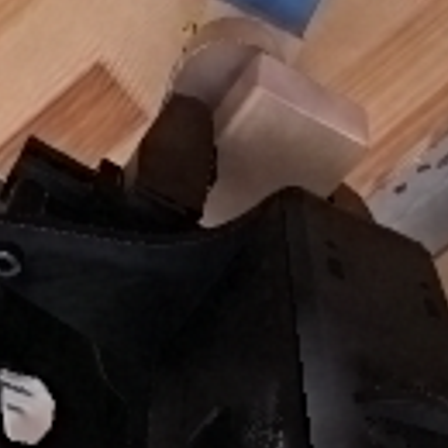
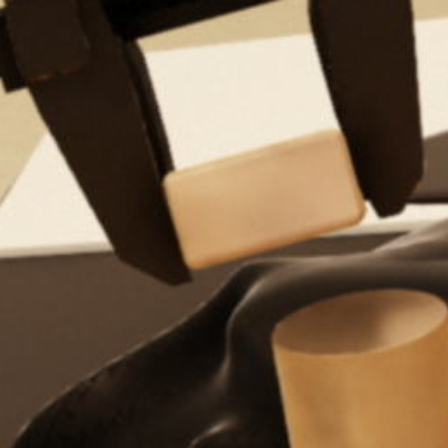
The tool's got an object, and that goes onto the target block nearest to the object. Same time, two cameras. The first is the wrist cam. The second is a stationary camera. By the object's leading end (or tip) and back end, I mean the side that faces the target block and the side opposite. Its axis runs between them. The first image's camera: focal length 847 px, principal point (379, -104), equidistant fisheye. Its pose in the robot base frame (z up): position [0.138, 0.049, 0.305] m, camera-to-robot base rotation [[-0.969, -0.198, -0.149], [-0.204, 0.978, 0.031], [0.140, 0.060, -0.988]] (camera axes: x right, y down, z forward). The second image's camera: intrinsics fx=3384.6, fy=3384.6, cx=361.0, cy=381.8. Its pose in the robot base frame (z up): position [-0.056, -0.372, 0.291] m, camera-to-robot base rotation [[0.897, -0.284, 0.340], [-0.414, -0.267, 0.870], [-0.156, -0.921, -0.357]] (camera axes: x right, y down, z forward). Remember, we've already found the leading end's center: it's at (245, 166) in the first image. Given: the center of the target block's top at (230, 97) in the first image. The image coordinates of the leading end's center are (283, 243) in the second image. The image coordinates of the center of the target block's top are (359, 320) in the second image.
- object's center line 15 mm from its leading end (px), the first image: (240, 208)
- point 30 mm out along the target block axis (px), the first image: (226, 137)
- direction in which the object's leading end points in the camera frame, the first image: [-0.05, -0.36, 0.93]
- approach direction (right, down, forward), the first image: [-0.14, -0.06, 0.99]
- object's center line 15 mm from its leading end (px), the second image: (258, 155)
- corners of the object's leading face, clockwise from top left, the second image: (187, 271), (208, 262), (369, 217), (366, 222)
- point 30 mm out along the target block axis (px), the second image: (330, 146)
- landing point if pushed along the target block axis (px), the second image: (295, 311)
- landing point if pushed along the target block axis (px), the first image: (246, 148)

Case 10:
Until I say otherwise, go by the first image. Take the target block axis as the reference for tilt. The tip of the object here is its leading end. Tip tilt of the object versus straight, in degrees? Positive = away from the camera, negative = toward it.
-18°

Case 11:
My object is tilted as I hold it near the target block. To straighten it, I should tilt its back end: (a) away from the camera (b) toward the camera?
b

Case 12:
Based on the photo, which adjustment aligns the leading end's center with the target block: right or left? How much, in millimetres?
left, 4.6 mm

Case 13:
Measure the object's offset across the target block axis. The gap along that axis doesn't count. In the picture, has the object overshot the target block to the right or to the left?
It has overshot to the right.

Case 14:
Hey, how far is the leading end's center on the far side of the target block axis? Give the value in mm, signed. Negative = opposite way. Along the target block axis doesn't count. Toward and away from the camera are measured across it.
+13.3

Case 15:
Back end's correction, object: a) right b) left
a

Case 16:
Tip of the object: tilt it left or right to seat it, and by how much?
Left by 3°
